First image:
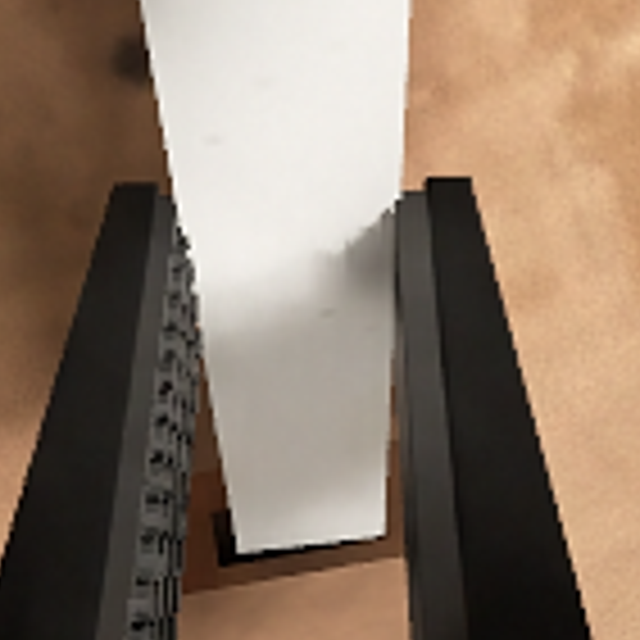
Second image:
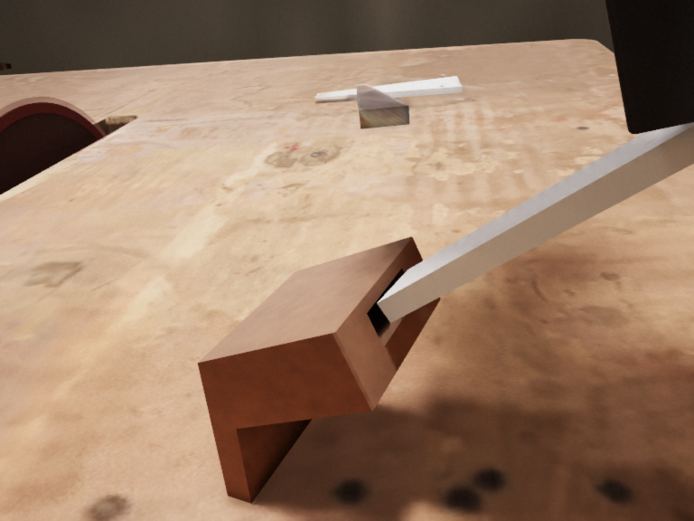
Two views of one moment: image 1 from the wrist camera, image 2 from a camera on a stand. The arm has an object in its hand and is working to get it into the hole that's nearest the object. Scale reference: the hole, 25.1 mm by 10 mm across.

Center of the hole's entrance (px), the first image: (298, 525)
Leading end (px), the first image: (308, 525)
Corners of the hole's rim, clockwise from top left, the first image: (209, 512), (374, 483), (388, 538), (219, 567)
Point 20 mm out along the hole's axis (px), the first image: (289, 441)
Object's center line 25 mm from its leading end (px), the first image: (303, 454)
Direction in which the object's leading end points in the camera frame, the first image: [0.07, 0.52, 0.85]
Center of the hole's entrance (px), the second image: (393, 305)
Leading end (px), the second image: (399, 294)
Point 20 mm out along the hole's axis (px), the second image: (462, 289)
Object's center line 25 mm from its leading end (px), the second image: (479, 250)
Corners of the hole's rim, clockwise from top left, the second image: (402, 267), (416, 298), (383, 347), (366, 313)
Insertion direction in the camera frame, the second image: [-0.81, 0.24, 0.54]
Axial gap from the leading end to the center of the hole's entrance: 3.9 mm
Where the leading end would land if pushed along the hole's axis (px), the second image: (387, 298)
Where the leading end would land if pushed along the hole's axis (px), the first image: (309, 540)

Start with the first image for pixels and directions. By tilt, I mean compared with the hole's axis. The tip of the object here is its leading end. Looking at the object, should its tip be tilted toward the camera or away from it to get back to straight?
toward

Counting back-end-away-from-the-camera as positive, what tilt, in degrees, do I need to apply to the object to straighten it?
13 degrees

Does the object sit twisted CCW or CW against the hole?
It sits twisted 4° CW.

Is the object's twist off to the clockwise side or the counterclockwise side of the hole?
clockwise

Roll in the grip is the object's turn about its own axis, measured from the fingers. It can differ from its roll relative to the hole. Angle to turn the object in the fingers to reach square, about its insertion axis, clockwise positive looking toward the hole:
+7°

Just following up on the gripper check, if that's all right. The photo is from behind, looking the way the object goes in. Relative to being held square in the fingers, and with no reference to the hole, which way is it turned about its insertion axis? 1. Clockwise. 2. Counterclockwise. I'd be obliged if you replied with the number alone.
2

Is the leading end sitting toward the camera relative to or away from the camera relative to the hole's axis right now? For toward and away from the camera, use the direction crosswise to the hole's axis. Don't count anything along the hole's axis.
Toward

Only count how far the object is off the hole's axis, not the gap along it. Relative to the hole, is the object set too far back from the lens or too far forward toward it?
Too far forward toward the lens, 2.8 mm.

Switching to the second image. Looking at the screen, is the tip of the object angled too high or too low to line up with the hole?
Too low
